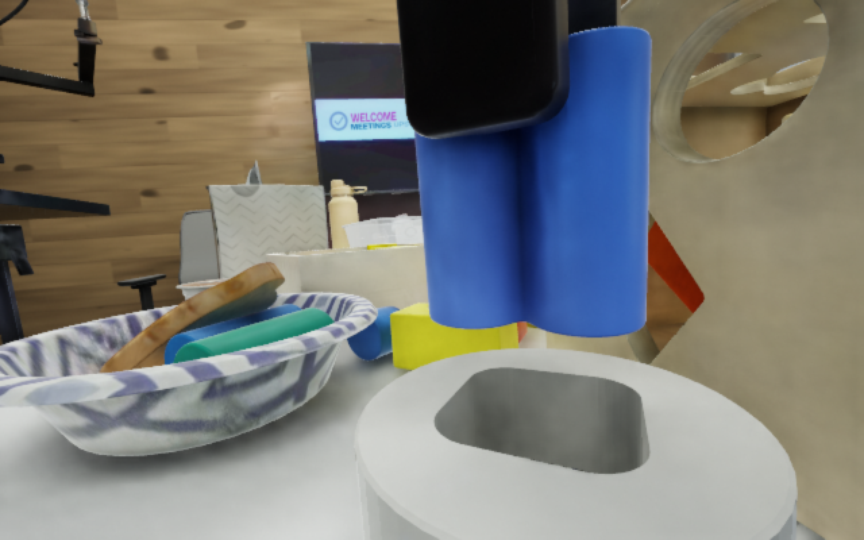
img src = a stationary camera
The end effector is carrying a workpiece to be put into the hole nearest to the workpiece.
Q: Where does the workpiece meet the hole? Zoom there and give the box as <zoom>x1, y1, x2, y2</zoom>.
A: <zoom>290, 20, 810, 540</zoom>
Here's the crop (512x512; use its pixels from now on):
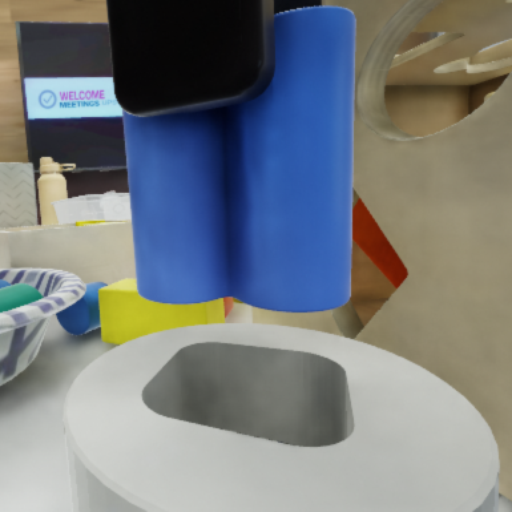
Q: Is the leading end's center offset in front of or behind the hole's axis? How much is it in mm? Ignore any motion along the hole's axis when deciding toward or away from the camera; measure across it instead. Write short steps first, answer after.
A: Leading end at (240, 277), hole at (245, 379)
Gap along the axis ≈ 21.1 mm
Pushed straight in, it lands at (245, 378)
Its miss has a component of 1.2 px away from the viewer
Scale that way ≈ 2.26 px/mm
Offset = 1.2 / 2.26 = 0.5 mm
=> 0.5 mm behind
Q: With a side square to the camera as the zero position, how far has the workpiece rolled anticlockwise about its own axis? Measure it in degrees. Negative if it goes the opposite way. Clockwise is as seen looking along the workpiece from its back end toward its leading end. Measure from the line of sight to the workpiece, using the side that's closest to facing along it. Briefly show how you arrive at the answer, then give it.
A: Across its leading end, its midline runs from (156, 274) to (344, 281)
Square to the camera, that would run from (152, 278) to (341, 276)
So it's rolled about 9° clockwise
=> -9
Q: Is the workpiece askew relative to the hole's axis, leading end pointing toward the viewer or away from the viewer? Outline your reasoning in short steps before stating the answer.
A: If it were straight, the workpiece would be seen about 79° from end-on
It's seen about 74° from end-on
Its back end leans 79 - 74 = 5° toward the viewer, so its leading end points away from the viewer
=> Away
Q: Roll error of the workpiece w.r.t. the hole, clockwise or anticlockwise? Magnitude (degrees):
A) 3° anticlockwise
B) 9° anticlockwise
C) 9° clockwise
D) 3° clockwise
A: A
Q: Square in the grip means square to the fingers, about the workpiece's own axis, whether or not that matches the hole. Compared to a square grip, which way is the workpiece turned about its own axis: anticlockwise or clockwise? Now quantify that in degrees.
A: 11° anticlockwise
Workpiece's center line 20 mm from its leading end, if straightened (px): (236, 177)
